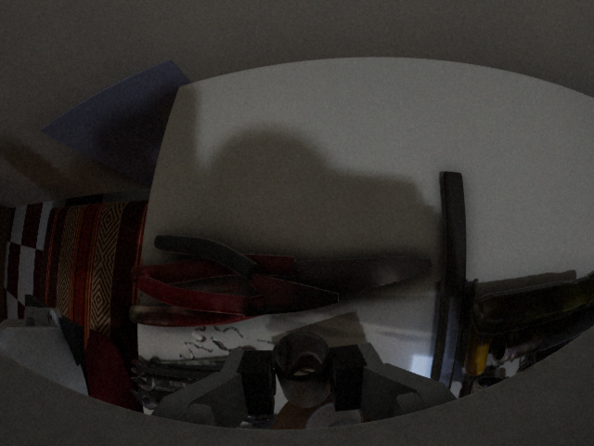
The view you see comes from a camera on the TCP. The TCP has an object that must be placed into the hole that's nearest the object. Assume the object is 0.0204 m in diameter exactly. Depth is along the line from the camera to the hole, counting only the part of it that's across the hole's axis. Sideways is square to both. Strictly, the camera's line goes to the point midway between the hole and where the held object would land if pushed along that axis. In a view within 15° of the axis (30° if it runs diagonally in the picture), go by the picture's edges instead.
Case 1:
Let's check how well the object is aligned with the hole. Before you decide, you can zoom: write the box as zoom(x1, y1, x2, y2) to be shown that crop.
zoom(240, 266, 420, 446)
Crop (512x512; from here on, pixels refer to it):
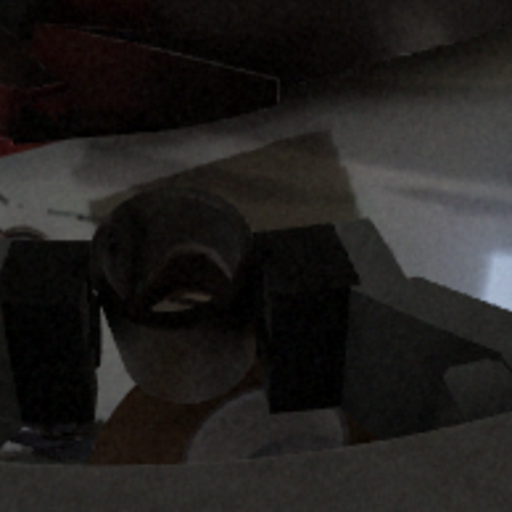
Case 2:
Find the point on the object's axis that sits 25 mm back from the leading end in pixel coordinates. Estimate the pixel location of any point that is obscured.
[172, 257]
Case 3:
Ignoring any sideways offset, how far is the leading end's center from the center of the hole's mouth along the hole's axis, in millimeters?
15.2 mm
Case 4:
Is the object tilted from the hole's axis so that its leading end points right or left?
Left
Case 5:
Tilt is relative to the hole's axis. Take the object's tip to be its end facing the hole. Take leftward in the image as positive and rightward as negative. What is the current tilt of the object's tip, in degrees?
9°
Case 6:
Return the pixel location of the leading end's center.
[188, 342]
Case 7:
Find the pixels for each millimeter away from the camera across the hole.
5.3
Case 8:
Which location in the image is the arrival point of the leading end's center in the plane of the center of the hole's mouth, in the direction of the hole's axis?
[223, 395]
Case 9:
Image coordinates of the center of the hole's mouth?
[263, 451]
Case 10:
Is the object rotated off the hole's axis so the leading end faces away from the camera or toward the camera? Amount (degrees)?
Away, 20°
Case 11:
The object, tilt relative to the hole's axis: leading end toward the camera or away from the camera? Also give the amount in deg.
Away, 20°
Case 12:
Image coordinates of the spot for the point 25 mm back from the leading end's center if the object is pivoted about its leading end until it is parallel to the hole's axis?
[118, 228]
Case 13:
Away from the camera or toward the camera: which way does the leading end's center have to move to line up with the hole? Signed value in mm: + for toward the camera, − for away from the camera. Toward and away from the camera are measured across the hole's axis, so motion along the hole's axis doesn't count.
13.7
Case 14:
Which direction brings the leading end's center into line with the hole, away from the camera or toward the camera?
Toward
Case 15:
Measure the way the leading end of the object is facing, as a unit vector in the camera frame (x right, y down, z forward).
[0.11, 0.88, 0.47]
